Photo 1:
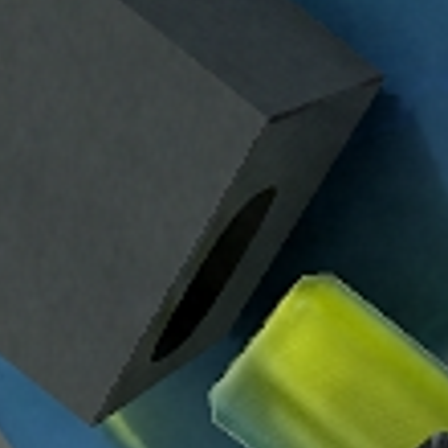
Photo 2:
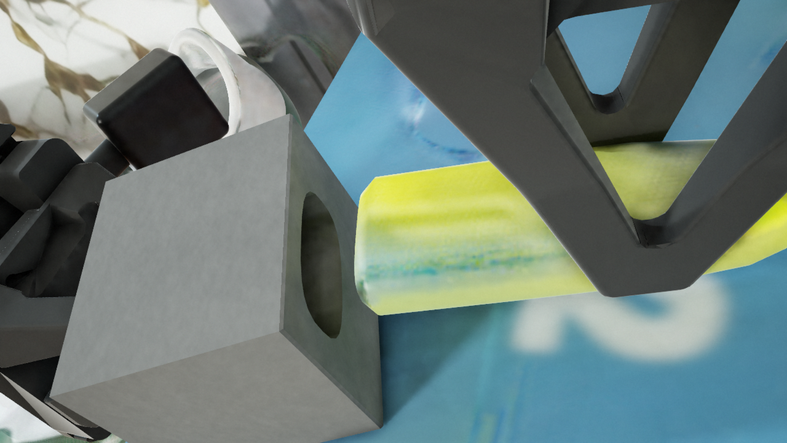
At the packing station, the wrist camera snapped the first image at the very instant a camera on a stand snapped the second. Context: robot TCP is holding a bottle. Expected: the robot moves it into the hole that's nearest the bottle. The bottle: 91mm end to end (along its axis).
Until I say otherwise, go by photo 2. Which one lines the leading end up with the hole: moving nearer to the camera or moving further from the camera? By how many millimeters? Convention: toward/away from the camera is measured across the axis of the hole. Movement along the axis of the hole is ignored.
3.3 mm further

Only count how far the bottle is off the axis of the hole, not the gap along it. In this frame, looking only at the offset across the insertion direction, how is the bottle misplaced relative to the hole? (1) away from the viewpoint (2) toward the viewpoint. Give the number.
2

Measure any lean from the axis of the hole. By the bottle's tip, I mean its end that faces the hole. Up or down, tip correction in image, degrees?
Down 10°

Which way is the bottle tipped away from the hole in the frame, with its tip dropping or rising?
rising

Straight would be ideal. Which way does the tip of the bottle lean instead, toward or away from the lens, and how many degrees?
Toward the lens, 4°

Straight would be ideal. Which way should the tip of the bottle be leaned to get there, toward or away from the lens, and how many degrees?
Away from the lens, 4°

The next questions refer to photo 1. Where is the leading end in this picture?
(254, 335)

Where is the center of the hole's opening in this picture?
(213, 276)

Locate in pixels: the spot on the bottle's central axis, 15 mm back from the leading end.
(339, 402)

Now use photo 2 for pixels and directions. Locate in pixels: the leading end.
(362, 246)

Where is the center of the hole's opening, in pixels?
(322, 262)

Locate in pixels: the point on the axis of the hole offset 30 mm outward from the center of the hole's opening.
(469, 216)

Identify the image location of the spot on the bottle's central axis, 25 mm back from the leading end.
(497, 230)

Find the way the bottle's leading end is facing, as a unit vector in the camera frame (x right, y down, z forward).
[-0.97, 0.12, 0.20]

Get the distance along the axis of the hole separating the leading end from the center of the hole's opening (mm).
9.8

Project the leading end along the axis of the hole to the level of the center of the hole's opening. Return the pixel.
(315, 261)

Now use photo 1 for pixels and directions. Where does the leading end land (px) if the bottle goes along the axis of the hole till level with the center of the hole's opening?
(198, 291)

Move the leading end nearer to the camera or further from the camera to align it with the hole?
Further

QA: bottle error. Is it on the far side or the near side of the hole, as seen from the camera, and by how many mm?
Near side, 1.7 mm

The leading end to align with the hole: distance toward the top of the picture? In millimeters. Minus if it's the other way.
2.9

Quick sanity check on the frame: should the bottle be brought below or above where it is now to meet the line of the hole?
Above
